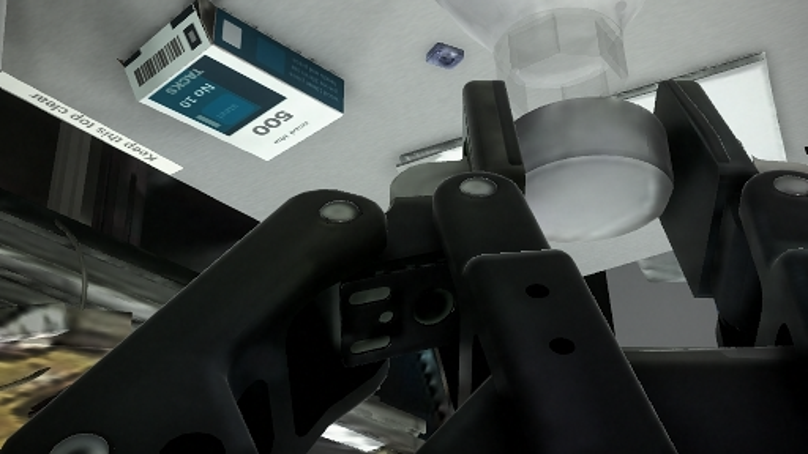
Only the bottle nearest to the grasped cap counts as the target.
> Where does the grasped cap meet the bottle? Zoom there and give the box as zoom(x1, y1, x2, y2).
zoom(400, 0, 710, 310)
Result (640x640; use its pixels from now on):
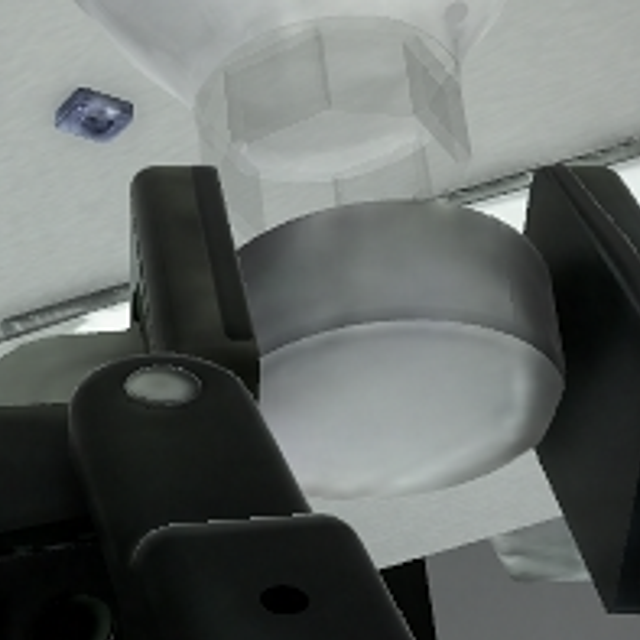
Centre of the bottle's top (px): [336, 180]
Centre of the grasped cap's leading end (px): [370, 299]
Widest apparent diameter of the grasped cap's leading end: 355 px
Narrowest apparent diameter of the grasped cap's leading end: 193 px
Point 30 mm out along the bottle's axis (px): [373, 471]
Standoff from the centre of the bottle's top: 16.6 mm
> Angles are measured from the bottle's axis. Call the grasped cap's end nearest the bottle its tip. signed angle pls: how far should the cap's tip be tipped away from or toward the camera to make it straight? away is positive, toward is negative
-2°
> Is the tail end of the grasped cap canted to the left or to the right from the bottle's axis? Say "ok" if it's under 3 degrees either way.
ok
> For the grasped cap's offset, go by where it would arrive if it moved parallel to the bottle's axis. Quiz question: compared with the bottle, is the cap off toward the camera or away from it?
Toward it
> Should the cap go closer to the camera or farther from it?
Farther
